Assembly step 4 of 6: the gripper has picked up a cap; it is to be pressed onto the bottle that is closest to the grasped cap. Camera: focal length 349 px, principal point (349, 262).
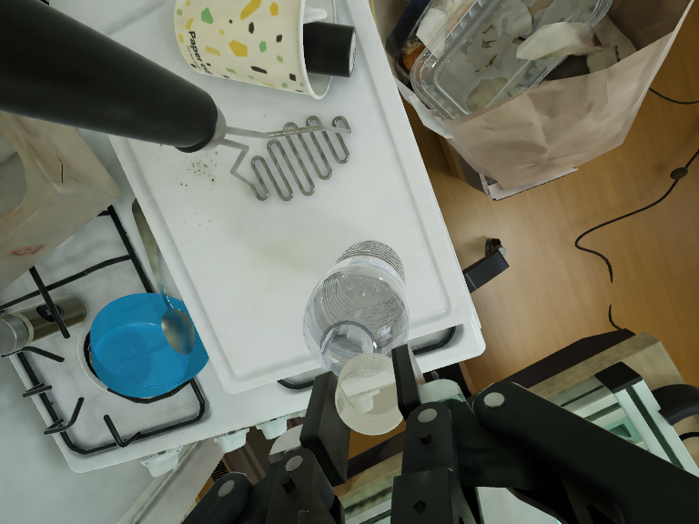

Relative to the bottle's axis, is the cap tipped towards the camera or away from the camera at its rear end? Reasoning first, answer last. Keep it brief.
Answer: If it were straight, the cap would be seen about 30° from end-on
It's seen about 27° from end-on
Its rear end leans 30 - 27 = 3° towards the camera, so its leading end points away from the camera
=> Towards
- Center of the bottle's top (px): (345, 358)
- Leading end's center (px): (372, 385)
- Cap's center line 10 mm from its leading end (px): (370, 398)
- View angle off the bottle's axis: 27 degrees
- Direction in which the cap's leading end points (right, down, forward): [0.12, -0.12, 0.99]

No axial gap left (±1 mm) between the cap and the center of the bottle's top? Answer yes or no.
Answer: No
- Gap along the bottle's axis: 20.4 mm
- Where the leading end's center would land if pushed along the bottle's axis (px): (374, 362)
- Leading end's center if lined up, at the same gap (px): (338, 381)
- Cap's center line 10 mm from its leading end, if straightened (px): (370, 399)
